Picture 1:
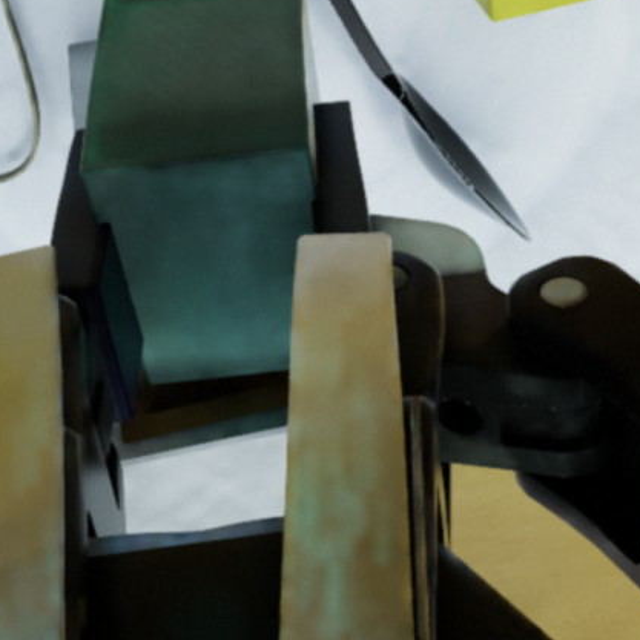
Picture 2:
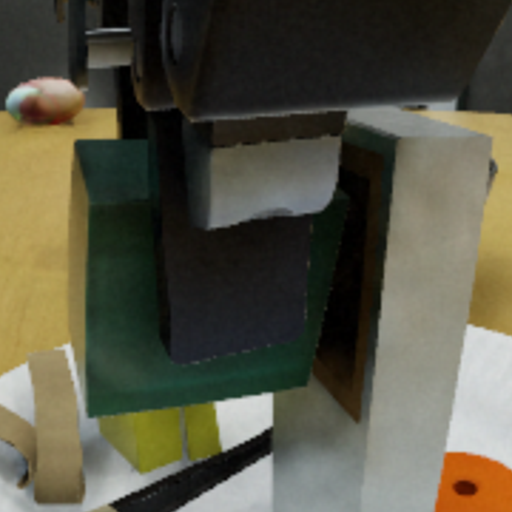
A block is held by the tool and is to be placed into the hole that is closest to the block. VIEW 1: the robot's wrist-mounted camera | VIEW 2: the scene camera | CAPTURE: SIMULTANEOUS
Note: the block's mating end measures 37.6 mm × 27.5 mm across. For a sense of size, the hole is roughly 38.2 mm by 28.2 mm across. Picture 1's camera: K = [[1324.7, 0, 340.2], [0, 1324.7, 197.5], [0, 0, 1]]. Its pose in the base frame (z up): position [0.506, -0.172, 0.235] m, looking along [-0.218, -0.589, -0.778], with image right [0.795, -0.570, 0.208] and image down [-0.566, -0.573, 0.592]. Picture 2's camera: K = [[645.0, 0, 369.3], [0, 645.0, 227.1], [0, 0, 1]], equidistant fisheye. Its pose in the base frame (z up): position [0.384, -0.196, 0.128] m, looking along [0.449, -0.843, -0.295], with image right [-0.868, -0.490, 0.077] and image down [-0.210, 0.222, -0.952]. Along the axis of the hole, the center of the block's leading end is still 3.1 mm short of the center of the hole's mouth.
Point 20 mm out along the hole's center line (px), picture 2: (215, 278)
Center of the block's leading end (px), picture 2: (298, 260)
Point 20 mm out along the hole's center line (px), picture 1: (205, 197)
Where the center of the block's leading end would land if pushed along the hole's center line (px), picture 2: (314, 258)
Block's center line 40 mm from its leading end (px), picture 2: (75, 273)
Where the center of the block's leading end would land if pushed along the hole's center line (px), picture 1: (248, 298)

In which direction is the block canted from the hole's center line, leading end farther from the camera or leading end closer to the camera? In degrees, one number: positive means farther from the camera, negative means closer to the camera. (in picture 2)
+3

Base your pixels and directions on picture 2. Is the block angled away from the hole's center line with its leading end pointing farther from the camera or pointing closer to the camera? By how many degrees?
Farther, 3°

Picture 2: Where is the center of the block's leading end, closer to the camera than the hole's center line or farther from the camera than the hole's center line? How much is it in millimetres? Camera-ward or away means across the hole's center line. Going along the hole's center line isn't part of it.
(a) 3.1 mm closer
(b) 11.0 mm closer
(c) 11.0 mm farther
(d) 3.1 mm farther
d

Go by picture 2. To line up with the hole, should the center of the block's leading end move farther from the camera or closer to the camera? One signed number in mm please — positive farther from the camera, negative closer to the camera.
-3.1

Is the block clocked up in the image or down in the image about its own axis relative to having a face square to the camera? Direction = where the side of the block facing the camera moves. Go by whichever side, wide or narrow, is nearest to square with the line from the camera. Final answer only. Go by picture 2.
Down
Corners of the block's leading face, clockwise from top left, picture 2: (287, 136), (356, 197), (312, 386), (257, 305)
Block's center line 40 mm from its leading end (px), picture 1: (198, 65)
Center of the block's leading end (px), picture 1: (245, 283)
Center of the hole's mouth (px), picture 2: (322, 265)

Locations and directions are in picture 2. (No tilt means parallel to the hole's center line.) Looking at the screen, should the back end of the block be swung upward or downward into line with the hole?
downward

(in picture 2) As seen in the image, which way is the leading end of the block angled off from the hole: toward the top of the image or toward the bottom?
bottom
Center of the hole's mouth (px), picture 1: (225, 303)

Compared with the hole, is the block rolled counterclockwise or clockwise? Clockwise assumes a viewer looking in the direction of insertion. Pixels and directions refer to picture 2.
Clockwise
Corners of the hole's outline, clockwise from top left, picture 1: (122, 241), (296, 207), (343, 372), (141, 414)
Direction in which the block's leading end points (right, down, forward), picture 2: [0.84, -0.03, 0.54]

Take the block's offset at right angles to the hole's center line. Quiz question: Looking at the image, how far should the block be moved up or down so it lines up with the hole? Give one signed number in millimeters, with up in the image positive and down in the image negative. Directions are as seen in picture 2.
-1.4 mm

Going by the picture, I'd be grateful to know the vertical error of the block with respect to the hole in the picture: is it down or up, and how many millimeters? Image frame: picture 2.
Up, 1.4 mm

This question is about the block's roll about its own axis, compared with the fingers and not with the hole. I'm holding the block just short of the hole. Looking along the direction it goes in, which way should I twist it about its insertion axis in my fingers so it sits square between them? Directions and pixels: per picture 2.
Counterclockwise

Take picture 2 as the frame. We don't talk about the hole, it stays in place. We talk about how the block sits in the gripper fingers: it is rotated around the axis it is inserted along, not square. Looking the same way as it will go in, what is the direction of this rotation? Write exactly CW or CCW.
CW
